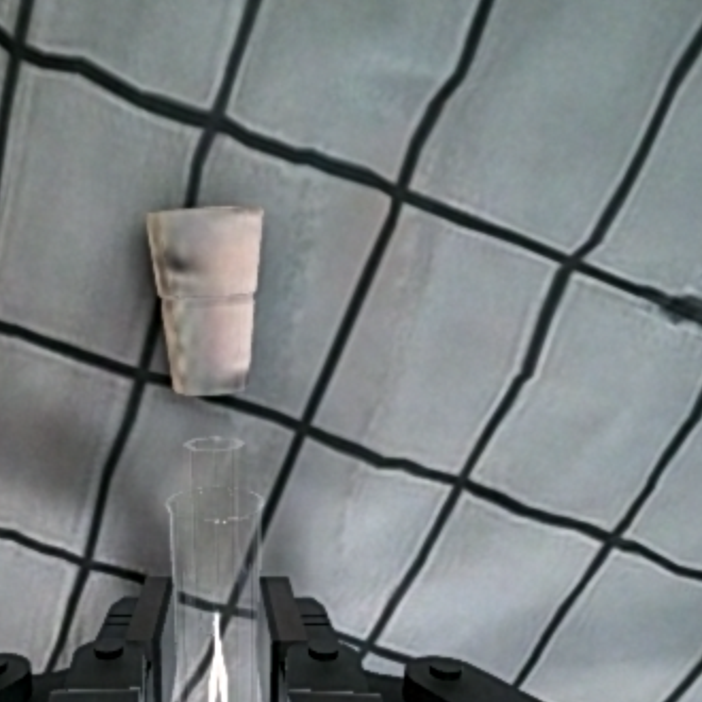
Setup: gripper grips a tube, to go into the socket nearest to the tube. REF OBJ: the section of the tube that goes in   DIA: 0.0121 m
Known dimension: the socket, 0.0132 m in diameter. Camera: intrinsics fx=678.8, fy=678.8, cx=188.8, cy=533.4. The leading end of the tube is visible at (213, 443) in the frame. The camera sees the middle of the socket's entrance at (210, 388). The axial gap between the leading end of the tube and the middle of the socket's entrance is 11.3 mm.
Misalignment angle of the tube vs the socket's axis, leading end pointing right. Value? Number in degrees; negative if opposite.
1
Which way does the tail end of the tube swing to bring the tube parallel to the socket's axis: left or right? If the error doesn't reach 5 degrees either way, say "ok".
ok
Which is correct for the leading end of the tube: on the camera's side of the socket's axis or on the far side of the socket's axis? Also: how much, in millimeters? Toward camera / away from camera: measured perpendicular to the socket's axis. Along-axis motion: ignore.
Unclear from this view: probably between 7.0 mm to the camera's side and 3.0 mm to the far side. A closer look or another angle would help.
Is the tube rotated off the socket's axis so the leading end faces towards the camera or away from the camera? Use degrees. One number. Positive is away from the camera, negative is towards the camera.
1
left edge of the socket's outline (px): (177, 390)
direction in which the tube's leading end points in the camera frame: [-0.03, -0.93, -0.36]
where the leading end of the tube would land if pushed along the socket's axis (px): (211, 388)
